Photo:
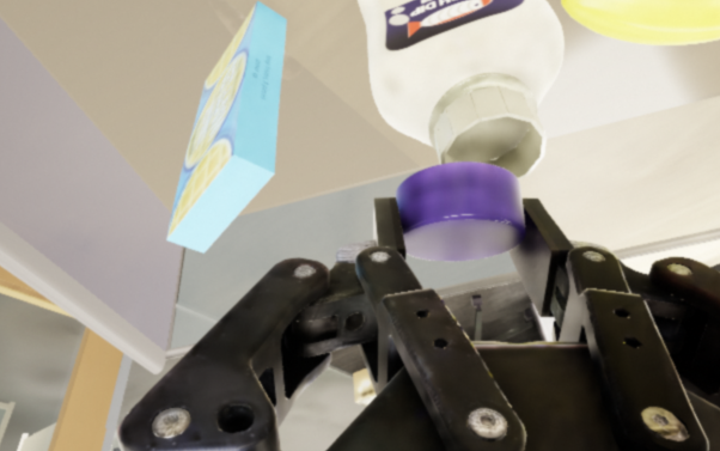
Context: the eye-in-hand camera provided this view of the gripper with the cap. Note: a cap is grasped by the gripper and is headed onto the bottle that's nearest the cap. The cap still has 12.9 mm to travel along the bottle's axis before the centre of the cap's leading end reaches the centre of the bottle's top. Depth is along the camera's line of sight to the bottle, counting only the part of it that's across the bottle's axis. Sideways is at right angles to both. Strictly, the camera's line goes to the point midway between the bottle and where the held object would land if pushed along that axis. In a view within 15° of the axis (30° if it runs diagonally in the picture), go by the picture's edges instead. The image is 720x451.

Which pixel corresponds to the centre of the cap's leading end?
(455, 191)

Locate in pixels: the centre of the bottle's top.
(493, 156)

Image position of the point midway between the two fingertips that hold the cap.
(452, 222)

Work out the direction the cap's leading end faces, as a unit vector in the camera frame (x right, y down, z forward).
[-0.01, -0.93, 0.37]

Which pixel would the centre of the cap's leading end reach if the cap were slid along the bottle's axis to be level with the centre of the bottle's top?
(448, 164)

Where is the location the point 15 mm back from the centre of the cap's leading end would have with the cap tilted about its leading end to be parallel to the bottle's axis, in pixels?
(464, 227)

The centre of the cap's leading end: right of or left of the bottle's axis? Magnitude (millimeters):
Left, 15.0 mm

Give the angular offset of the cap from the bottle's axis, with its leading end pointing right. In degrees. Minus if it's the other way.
10

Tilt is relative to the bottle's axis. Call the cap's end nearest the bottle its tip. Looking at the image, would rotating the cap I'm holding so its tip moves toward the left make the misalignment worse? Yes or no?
No

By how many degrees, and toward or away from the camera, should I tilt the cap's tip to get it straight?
15 degrees, away from the camera.

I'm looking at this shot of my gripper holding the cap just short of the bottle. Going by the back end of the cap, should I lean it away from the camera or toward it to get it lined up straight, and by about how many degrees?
Toward the camera, 15°
